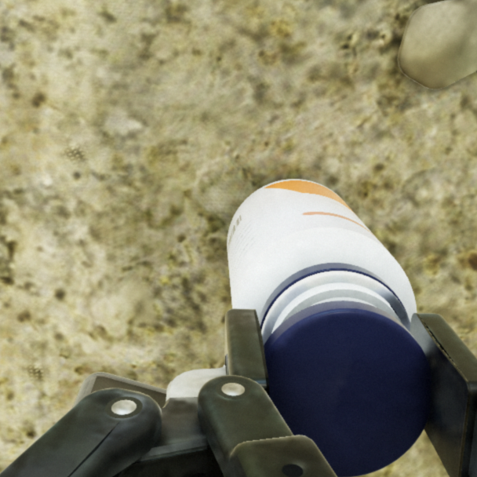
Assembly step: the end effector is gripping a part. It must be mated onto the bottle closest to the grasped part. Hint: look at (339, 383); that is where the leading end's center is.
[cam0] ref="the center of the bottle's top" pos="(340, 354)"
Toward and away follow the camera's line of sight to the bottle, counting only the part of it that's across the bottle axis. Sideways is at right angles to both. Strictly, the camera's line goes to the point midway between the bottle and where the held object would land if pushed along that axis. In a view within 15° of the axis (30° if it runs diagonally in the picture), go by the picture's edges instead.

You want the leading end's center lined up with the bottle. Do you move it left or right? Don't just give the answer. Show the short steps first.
Leading end at (339, 383), bottle at (340, 354)
Gap along the axis ≈ 13.0 mm
Pushed straight on, it lands at (329, 358)
Its miss has a component of 11.5 px left
Scale that way ≈ 4.16 px/mm
Offset = 11.5 / 4.16 = 2.8 mm
Final answer: right
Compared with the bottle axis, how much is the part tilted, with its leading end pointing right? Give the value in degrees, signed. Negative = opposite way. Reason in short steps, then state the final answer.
Leading end at (339, 383)
10 mm back along its center line: (348, 404)
If it were straight, that would be at (348, 405)
The difference has a component of 0.9 px right
At about 4.8 px/mm, that's 0.9 / 4.8 = 0.2 mm
Its tail end leans asin(0.2 / 10) = 1° that way, so its leading end points left
Final answer: -1
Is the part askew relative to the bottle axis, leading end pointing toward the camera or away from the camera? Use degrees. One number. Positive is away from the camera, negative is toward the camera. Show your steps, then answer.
Leading end at (339, 383)
10 mm back along its center line: (348, 404)
If it were straight, that would be at (348, 405)
The difference has a component of 1.6 px toward the camera
At about 4.4 px/mm, that's 1.6 / 4.4 = 0.4 mm
Its tail end leans asin(0.4 / 10) = 2° that way, so its leading end points away from the camera
Final answer: 2
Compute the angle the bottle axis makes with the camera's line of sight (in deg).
27
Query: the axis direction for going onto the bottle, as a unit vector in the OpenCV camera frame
[-0.01, -0.19, 0.98]
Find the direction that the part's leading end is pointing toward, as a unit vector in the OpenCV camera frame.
[-0.01, -0.15, 0.99]
